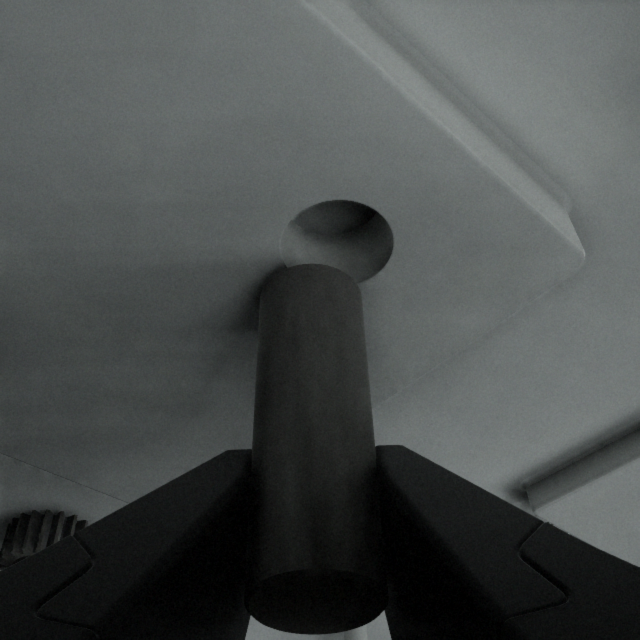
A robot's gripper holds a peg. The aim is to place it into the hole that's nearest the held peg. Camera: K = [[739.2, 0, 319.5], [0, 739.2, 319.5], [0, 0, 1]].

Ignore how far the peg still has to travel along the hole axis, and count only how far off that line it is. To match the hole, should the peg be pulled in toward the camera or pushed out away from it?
Pulled in
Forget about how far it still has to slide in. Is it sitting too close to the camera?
No
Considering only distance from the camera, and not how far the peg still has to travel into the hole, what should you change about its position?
Move it closer to the camera
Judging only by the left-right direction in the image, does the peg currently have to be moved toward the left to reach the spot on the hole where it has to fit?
No
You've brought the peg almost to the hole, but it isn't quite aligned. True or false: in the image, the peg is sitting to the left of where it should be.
True
